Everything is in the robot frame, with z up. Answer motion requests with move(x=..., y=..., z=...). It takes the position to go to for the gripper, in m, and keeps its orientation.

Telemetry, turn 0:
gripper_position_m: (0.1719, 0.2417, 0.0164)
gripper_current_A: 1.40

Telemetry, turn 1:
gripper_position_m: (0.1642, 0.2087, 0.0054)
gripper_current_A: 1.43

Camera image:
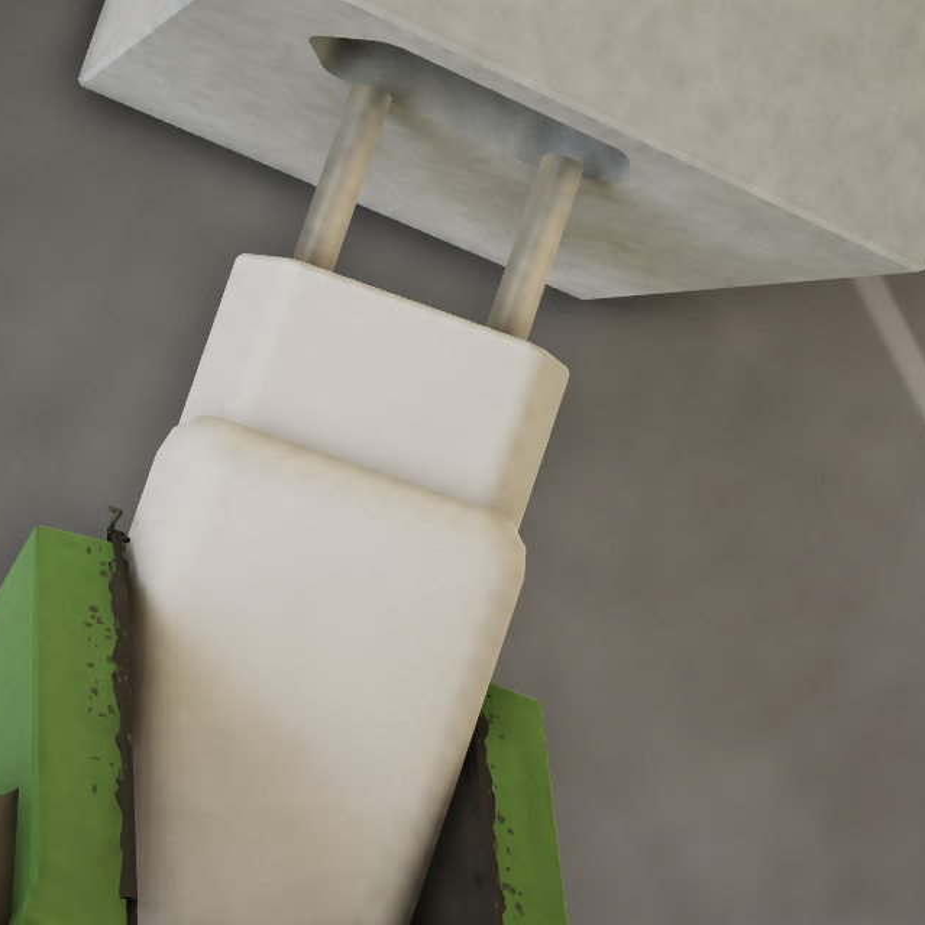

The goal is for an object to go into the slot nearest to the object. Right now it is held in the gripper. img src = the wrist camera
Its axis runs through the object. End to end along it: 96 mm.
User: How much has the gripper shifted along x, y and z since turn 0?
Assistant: (-0.0077, -0.0330, -0.0110)
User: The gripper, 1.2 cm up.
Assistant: move(x=0.1642, y=0.2087, z=0.0174)
